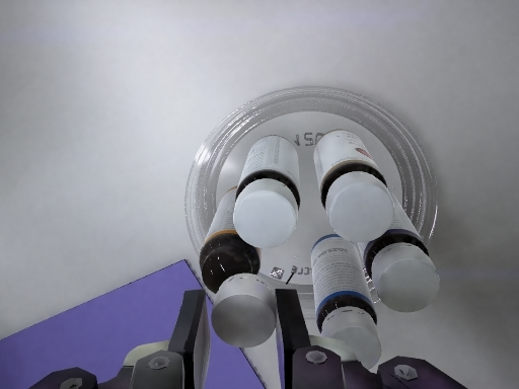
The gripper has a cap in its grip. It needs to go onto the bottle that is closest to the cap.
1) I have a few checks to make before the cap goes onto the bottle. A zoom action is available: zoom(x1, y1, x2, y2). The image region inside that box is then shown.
zoom(190, 210, 350, 370)
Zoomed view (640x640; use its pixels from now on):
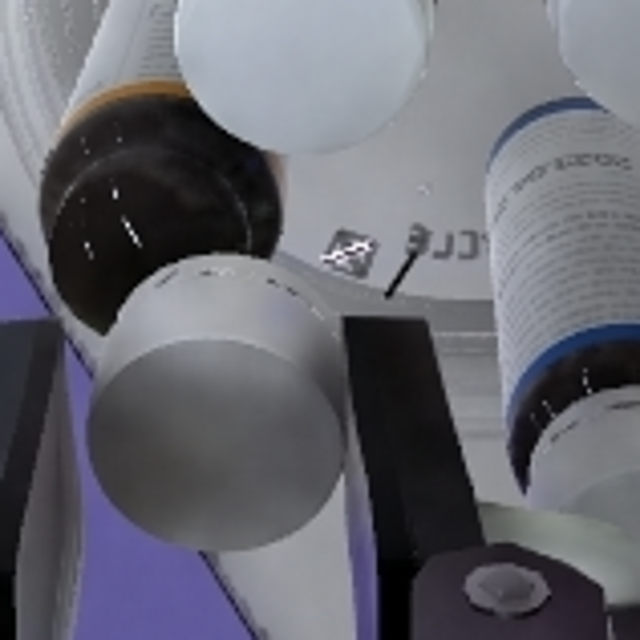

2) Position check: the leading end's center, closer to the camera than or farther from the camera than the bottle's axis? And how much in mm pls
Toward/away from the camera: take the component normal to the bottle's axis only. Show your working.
Leading end at (227,354), bottle at (146,262)
Gap along the axis ≈ 8.7 mm
Pushed straight on, it lands at (236,301)
Its miss has a component of 20.1 px farther from the camera
Scale that way ≈ 9.41 px/mm
Offset = 20.1 / 9.41 = 2.1 mm
Answer: Farther, 2.1 mm

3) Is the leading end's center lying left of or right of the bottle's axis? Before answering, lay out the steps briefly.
Leading end at (227,354), bottle at (146,262)
Gap along the axis ≈ 8.7 mm
Pushed straight on, it lands at (236,301)
Its miss has a component of 96.1 px right
Scale that way ≈ 10.84 px/mm
Offset = 96.1 / 10.84 = 8.9 mm
Answer: Right

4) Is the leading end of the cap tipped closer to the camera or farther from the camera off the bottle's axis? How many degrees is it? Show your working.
Leading end at (227,354)
10 mm back along its center line: (218,423)
If it were straight, that would be at (216,421)
The difference has a component of 1.4 px farther from the camera
At about 10.18 px/mm, that's 1.4 / 10.18 = 0.1 mm
Its tail end leans asin(0.1 / 10) = 1° that way, so its leading end points closer to the camera
Answer: Closer, 1 degree
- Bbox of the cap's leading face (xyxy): [111, 252, 345, 452]
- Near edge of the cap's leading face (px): (250,254)
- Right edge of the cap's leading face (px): (343,377)
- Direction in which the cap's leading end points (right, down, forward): [0.05, -0.36, 0.93]
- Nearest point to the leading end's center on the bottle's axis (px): (133,313)
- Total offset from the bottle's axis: 9.1 mm
